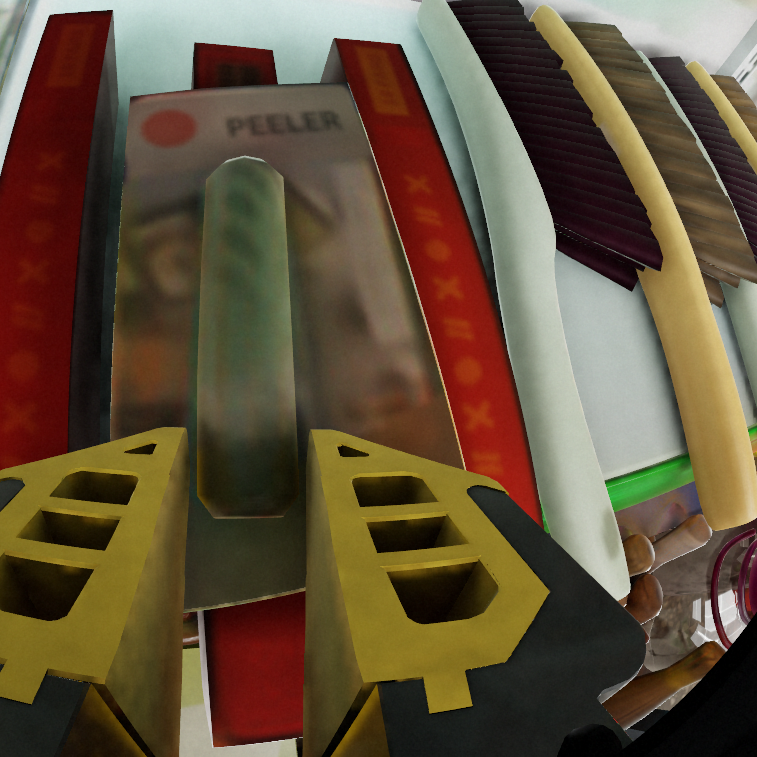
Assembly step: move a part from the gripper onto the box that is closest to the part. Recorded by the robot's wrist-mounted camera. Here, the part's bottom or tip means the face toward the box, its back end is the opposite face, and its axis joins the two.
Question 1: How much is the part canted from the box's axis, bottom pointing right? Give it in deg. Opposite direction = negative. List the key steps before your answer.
Bottom at (254,295)
10 mm back along its center line: (255,275)
If it were straight, that would be at (260,275)
The difference has a component of 5.6 px left
At about 4.61 px/mm, that's 5.6 / 4.61 = 1.2 mm
Its back end leans asin(1.2 / 10) = 7° that way, so its bottom points right
So: 7
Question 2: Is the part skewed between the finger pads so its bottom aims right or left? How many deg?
0°
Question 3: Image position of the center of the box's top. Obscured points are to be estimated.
(251,306)
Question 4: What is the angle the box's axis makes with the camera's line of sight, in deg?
26°
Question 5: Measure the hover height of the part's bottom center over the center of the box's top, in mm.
6.4 mm
